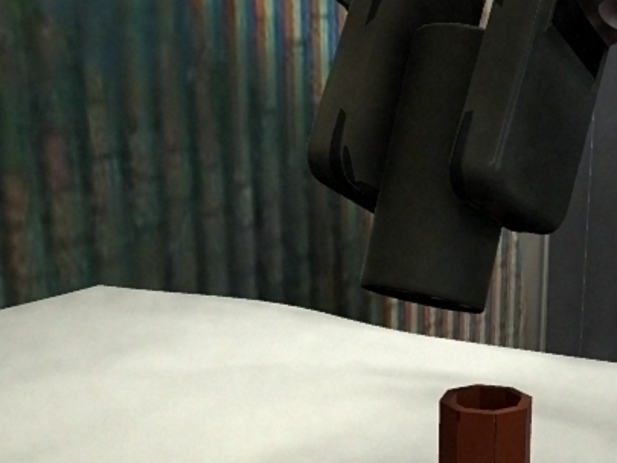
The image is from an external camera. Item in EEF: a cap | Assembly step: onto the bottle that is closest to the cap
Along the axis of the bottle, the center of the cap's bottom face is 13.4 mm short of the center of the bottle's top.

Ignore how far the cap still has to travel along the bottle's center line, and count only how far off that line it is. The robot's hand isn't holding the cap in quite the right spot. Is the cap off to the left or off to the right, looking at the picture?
It's off to the left.

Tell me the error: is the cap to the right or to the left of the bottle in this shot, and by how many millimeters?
To the left, 9 millimeters

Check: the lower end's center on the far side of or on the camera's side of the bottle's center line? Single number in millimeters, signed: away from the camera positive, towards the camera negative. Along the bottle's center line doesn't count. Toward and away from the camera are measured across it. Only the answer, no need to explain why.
+1

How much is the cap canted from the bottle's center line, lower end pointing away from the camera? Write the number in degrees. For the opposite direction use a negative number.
-18.7

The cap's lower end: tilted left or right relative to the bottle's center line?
left

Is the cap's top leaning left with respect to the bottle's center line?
no

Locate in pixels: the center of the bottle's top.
(486, 398)

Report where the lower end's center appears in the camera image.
(421, 300)

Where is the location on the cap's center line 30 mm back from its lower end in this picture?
(468, 80)

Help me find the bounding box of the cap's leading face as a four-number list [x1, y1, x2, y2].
[358, 285, 483, 314]

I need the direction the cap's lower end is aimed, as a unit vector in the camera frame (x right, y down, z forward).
[-0.21, 0.98, -0.04]

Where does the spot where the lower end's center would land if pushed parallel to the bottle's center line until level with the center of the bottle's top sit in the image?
(420, 396)

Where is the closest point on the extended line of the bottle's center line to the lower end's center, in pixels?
(488, 302)
